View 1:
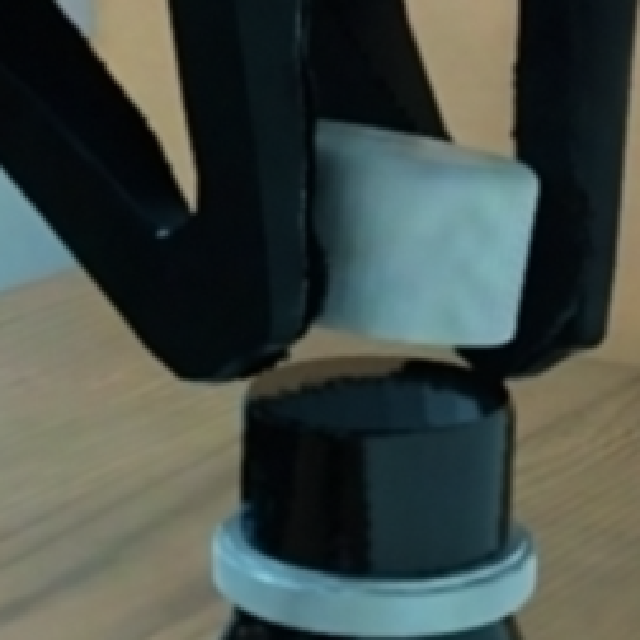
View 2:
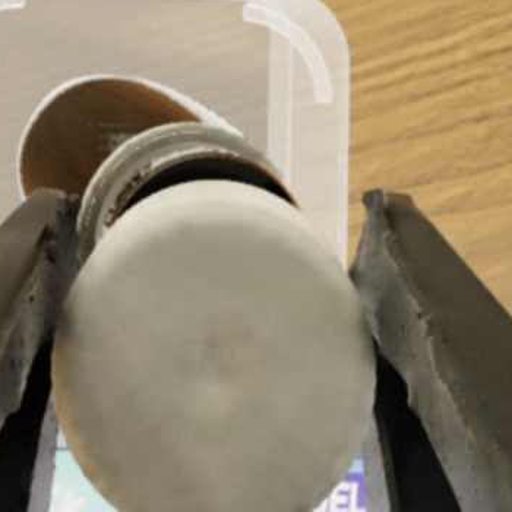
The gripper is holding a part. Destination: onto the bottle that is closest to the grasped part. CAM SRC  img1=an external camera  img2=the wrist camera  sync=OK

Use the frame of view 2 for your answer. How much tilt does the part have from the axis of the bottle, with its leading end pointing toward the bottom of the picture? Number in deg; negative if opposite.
1
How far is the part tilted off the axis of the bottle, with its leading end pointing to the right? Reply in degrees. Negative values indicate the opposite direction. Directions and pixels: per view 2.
11
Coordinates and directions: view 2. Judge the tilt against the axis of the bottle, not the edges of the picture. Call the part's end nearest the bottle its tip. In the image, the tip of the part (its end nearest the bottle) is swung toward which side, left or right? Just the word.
right
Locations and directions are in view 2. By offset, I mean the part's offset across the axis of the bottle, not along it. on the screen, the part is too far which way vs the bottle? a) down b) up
a
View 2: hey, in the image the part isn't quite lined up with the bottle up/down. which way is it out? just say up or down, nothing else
down
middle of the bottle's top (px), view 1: [379, 390]
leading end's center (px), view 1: [349, 309]
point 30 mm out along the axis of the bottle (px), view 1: [388, 60]
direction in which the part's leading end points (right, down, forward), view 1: [-0.17, 0.96, 0.24]
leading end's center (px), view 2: [213, 324]
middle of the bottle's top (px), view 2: [209, 262]
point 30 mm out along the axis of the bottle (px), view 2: [273, 343]
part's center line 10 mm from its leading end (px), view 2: [213, 353]
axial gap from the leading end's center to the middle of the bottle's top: 6 mm
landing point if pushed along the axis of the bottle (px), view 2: [203, 308]
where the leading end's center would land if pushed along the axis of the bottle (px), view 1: [347, 376]
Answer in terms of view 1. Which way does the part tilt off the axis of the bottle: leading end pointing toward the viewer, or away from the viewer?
toward
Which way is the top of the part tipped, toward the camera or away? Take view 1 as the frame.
away
